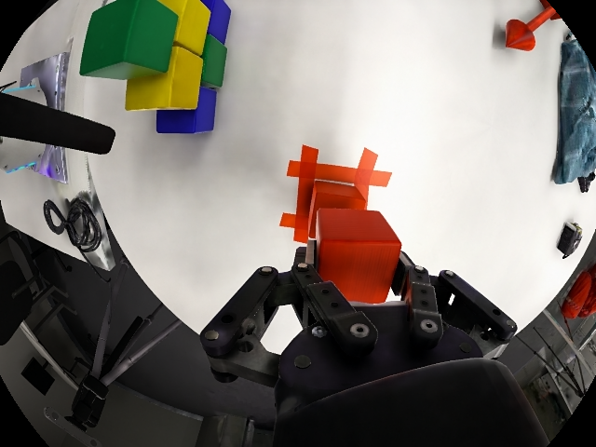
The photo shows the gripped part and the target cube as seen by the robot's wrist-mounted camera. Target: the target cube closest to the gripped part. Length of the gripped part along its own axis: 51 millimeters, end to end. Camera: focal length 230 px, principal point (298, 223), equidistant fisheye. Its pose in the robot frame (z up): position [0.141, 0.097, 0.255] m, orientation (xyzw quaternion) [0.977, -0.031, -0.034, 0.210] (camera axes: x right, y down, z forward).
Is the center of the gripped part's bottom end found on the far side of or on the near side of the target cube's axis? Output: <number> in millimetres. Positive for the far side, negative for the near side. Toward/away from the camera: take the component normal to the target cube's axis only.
-2
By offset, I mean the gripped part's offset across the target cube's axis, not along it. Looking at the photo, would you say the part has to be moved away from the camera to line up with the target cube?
Yes
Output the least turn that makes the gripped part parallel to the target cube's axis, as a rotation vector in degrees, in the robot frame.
[-1, 0, 0]
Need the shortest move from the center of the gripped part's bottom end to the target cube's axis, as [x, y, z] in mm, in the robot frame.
[-3.5, -2.7, 0.0]
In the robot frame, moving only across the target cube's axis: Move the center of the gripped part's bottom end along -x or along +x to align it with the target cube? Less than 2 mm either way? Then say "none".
-x
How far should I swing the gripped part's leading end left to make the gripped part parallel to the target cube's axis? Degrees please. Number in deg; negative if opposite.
0
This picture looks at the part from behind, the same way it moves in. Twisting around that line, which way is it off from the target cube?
Counterclockwise.
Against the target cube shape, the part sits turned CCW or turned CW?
CCW
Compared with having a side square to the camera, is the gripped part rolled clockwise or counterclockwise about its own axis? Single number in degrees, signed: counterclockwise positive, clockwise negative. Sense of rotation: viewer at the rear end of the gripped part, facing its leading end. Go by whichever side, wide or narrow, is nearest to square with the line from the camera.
-20
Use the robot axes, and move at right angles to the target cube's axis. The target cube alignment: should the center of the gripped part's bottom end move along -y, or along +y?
-y
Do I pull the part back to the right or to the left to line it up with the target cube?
left
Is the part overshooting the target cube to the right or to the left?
right
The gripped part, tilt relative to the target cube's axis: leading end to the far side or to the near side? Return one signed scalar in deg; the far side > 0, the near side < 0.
0
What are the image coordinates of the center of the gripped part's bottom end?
(346, 237)
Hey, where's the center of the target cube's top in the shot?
(337, 219)
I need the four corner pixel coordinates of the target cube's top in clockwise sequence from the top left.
(316, 191), (366, 200), (355, 245), (308, 238)
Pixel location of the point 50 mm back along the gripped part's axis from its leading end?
(356, 276)
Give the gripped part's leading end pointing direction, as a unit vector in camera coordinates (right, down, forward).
[0.06, -0.42, 0.91]
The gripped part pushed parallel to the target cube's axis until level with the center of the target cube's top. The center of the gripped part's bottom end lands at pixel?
(340, 217)
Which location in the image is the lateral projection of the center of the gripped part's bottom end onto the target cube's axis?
(342, 241)
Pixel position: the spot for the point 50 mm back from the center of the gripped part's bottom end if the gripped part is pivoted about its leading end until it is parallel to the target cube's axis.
(357, 276)
